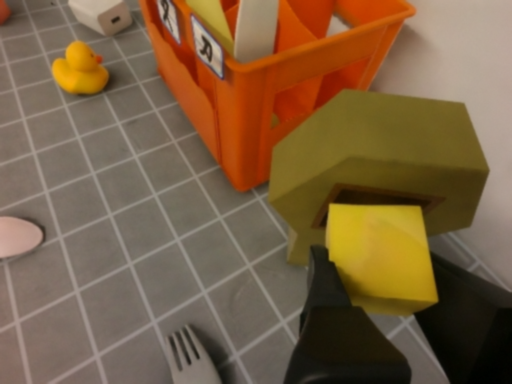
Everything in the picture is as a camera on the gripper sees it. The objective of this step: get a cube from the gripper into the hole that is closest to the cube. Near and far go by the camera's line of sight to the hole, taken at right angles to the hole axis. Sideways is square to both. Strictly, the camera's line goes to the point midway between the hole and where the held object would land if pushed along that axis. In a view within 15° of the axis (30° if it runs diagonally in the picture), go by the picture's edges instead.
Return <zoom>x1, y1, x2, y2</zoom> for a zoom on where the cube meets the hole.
<zoom>262, 90, 512, 340</zoom>
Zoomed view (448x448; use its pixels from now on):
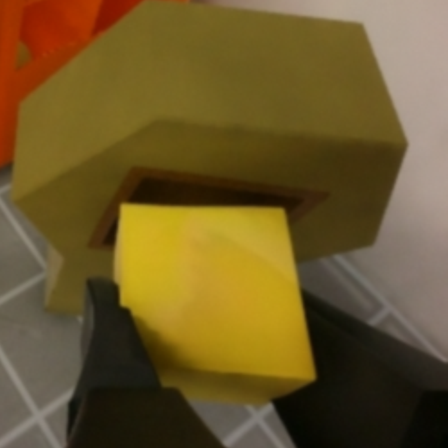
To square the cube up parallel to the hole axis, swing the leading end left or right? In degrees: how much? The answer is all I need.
0 degrees
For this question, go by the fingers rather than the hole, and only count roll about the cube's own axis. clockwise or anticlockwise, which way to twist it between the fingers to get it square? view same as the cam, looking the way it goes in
clockwise
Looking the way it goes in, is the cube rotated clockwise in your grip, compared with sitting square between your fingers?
No
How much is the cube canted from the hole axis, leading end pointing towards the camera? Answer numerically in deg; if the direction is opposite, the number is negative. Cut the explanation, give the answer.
-1
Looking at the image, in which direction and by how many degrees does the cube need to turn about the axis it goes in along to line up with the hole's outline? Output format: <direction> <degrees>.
clockwise 12
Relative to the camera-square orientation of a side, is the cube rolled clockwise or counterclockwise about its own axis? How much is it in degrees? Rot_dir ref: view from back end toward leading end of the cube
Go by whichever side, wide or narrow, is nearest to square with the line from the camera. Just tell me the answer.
12 degrees clockwise
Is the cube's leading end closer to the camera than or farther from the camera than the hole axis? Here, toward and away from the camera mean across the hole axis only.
closer
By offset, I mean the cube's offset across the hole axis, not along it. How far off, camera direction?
8 mm too close to the camera.
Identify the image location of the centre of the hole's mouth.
x=192, y=224
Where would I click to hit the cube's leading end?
x=187, y=237
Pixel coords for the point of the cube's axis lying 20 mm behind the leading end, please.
x=195, y=317
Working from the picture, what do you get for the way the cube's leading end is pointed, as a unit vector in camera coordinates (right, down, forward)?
[0.11, -0.86, 0.51]
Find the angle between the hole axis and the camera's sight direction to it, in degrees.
64
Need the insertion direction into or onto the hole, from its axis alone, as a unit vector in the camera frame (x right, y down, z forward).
[0.11, -0.86, 0.50]
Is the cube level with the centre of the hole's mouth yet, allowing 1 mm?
no
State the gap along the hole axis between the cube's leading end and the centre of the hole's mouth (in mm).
8
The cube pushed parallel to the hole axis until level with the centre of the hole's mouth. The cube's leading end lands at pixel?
x=184, y=210
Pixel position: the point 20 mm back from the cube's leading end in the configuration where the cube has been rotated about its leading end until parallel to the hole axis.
x=195, y=318
